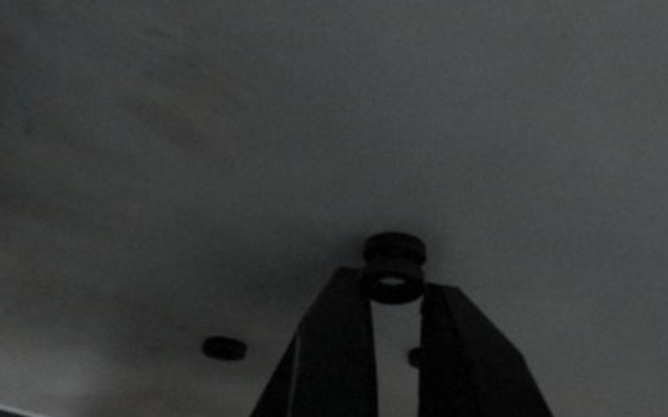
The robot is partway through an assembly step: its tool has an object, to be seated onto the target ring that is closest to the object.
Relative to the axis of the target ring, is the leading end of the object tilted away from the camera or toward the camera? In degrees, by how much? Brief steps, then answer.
If it were straight, the object would be seen about 65° from end-on
It's seen about 58° from end-on
Its back end leans 65 - 58 = 7° toward the camera, so its leading end points away from the camera
=> 7° away
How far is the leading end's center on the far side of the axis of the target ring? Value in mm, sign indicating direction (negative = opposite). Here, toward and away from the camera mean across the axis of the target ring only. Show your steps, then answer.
Leading end at (392, 275), target ring at (394, 259)
Gap along the axis ≈ 3.3 mm
Pushed straight on, it lands at (393, 254)
Its miss has a component of 4.9 px toward the camera
Scale that way ≈ 3.16 px/mm
Offset = 4.9 / 3.16 = 1.6 mm
=> -1.6
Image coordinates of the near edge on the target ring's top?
(394, 243)
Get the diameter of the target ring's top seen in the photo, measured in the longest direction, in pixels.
64
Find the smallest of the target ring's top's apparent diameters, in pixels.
29
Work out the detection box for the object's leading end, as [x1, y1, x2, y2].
[359, 256, 425, 292]
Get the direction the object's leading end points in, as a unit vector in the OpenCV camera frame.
[0.06, -0.71, 0.71]
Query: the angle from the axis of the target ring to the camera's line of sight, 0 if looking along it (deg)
63
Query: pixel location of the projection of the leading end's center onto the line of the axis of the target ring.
(393, 280)
